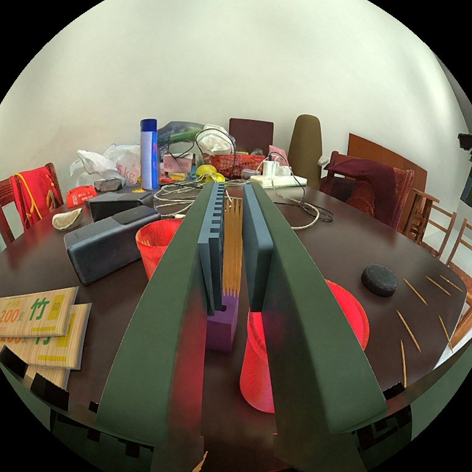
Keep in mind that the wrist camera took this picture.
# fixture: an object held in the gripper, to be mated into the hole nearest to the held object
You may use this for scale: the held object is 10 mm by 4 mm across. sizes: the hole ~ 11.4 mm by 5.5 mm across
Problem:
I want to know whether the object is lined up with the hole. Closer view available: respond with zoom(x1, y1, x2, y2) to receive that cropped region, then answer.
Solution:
zoom(170, 230, 270, 330)
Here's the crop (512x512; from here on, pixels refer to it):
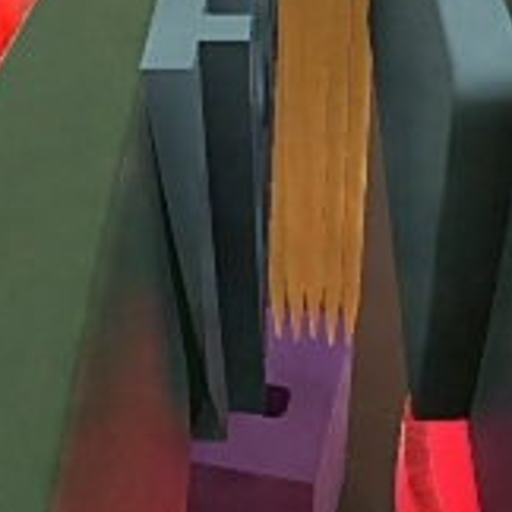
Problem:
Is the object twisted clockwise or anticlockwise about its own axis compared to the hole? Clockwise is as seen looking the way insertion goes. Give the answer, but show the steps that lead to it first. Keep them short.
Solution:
Across its lower end, its midline runs from (277, 335) to (351, 340)
Matched to the hole, that would run from (278, 332) to (350, 343)
So it's rolled about 6° anticlockwise
Final answer: anticlockwise
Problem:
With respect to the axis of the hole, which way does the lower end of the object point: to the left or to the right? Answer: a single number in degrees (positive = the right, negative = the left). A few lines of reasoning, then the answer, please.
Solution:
Lower end at (314, 337)
30 mm back along its center line: (317, 139)
If it were straight, that would be at (321, 127)
The difference has a component of 5.1 px to the left
At about 10.15 px/mm, that's 5.1 / 10.15 = 0.5 mm
Its tail end leans asin(0.5 / 30) = 1° that way, so its lower end points to the right
Final answer: +1
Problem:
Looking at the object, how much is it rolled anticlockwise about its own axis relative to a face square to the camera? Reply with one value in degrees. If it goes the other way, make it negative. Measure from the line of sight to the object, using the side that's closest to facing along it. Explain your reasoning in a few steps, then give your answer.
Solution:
Across its lower end, its midline runs from (277, 335) to (351, 340)
Square to the camera, that would run from (277, 337) to (351, 338)
So it's rolled about 5° clockwise
Final answer: -5
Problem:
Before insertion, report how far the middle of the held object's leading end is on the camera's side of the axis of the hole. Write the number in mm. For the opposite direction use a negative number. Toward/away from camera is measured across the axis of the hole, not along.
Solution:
-0.9
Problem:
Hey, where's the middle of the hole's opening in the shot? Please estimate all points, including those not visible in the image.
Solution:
(243, 395)
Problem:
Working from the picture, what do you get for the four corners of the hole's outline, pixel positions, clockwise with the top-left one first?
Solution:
(204, 372), (292, 387), (283, 420), (192, 403)
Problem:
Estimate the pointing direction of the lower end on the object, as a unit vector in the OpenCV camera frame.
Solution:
[-0.02, 0.86, 0.52]
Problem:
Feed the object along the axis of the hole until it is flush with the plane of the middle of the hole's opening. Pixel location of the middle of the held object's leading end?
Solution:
(312, 391)
